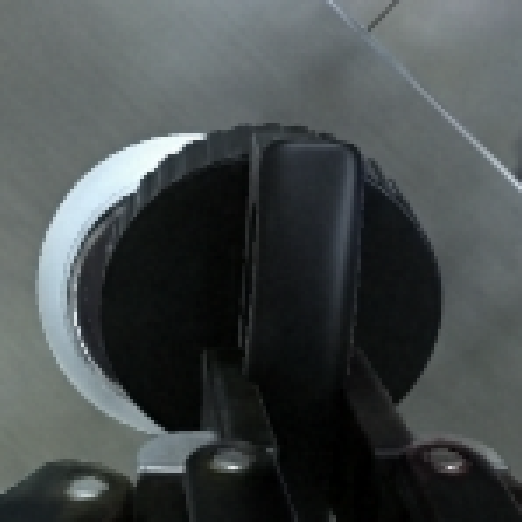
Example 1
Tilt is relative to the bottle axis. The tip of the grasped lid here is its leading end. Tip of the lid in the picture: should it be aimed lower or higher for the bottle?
lower
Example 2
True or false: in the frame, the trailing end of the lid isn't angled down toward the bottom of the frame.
False
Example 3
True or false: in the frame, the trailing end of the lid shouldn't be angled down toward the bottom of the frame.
True
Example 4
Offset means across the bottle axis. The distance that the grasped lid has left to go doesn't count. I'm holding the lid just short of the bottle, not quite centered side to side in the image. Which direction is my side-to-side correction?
Leftward.
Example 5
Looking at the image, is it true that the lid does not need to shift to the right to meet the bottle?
Yes
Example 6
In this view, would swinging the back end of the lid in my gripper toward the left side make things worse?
No
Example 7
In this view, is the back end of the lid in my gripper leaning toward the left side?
No
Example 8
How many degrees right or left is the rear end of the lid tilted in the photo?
3° right.
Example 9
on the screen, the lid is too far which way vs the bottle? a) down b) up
b
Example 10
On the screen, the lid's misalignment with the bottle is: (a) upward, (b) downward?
(a) upward
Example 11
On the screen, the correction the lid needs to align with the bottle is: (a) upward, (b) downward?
(b) downward
